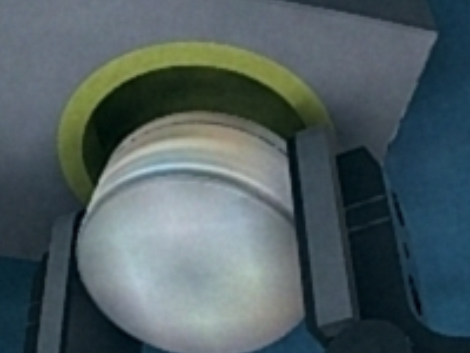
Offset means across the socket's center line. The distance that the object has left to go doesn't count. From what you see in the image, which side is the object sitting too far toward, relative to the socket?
The right
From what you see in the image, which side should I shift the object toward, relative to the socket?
The left
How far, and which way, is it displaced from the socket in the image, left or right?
3.0 mm right
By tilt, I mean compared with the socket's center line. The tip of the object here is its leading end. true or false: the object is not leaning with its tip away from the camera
false
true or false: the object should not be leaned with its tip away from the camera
true
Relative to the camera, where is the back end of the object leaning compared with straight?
Toward the camera
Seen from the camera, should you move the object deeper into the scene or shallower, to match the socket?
Shallower
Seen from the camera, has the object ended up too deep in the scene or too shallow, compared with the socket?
Too deep
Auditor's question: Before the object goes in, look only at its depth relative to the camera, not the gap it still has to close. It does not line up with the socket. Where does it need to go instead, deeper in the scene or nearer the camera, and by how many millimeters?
Nearer the camera, 7.7 mm
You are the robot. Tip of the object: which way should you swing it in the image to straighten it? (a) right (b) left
b
